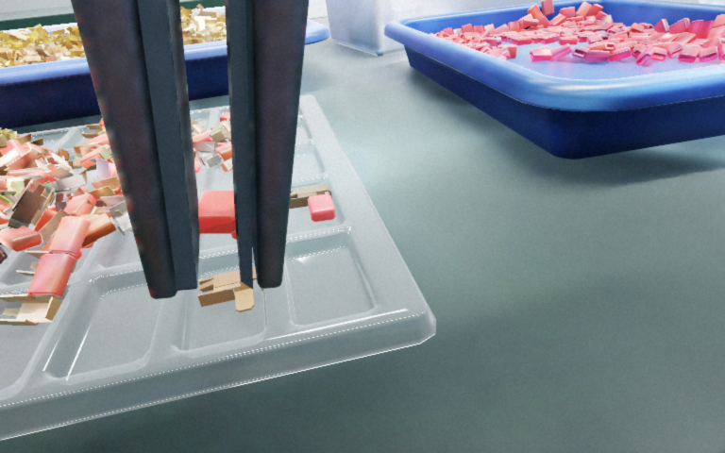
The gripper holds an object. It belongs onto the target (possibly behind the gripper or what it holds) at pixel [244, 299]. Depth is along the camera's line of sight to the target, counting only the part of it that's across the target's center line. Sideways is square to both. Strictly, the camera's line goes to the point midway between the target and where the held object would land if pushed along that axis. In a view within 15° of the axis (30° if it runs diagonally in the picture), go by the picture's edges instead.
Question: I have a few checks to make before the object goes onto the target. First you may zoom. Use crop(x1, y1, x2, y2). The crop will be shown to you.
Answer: crop(120, 190, 340, 410)
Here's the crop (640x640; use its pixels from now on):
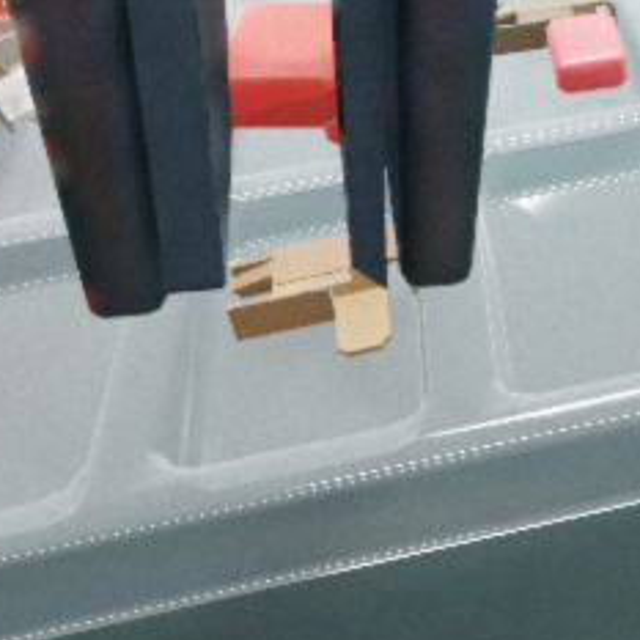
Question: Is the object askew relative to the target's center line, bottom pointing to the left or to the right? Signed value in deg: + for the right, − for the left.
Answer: -10
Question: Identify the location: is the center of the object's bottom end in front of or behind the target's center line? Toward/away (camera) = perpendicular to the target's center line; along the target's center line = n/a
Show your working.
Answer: Bottom at (288, 93), target at (361, 319)
Gap along the axis ≈ 25.1 mm
Pushed straight on, it lands at (365, 363)
Its miss has a component of 43.5 px toward the viewer
Scale that way ≈ 7.54 px/mm
Offset = 43.5 / 7.54 = 5.8 mm
Final answer: In front
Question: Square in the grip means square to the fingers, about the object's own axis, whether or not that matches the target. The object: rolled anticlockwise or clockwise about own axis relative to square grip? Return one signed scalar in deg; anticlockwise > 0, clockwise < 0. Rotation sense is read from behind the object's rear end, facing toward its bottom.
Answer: -7
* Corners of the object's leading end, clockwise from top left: (240, 55), (353, 56), (340, 134), (215, 134)
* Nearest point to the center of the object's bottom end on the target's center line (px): (288, 56)
